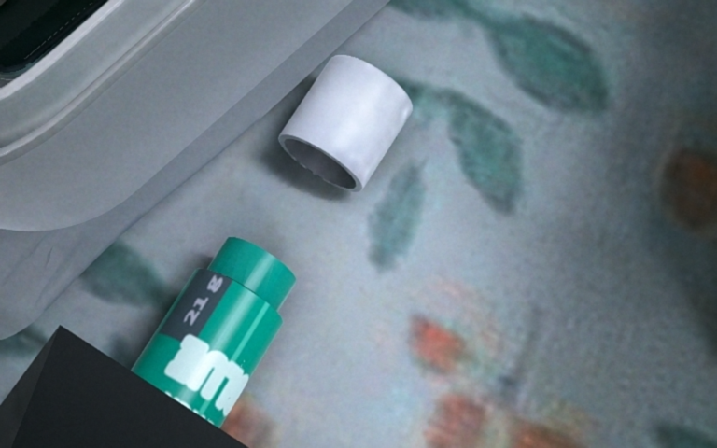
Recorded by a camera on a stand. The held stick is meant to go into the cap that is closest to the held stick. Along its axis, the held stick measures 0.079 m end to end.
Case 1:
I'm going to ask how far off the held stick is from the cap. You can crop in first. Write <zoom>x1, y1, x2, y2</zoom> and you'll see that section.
<zoom>100, 78, 470, 448</zoom>
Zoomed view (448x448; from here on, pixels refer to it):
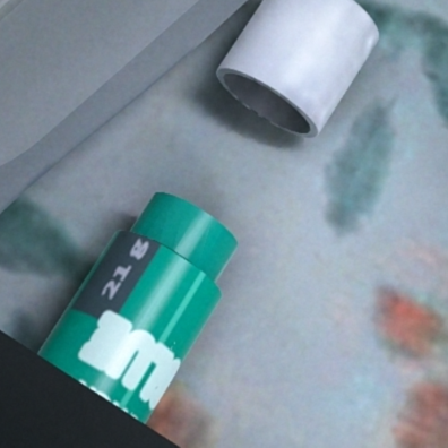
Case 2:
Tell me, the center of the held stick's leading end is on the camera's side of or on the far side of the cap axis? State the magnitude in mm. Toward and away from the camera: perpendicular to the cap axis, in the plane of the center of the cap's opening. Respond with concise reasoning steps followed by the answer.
Leading end at [195, 220], cap at [266, 103]
Gap along the axis ≈ 28.3 mm
Pushed straight in, it lands at [272, 102]
Its miss has a component of 3.8 px towards the camera
Scale that way ≈ 1.28 px/mm
Offset = 3.8 / 1.28 = 3.0 mm
=> 3.0 mm to the camera's side
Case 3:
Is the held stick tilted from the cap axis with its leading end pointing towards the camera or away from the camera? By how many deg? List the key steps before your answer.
If it were straight, the held stick would be seen about 81° from end-on
It's seen about 75° from end-on
Its back end leans 81 - 75 = 6° towards the camera, so its leading end points away from the camera
=> 6° away
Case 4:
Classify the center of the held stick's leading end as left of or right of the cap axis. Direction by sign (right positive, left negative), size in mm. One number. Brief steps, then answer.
Leading end at [195, 220], cap at [266, 103]
Gap along the axis ≈ 28.3 mm
Pushed straight in, it lands at [272, 102]
Its miss has a component of 4.3 px right
Scale that way ≈ 4.99 px/mm
Offset = 4.3 / 4.99 = 0.9 mm
=> 0.9
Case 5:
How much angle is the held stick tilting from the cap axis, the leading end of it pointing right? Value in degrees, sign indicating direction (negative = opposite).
-1
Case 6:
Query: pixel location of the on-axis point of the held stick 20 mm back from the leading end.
[142, 306]
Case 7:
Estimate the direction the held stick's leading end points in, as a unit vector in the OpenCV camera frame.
[0.49, -0.81, 0.32]
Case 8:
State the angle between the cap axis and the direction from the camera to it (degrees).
75
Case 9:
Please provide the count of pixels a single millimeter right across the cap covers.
5.0
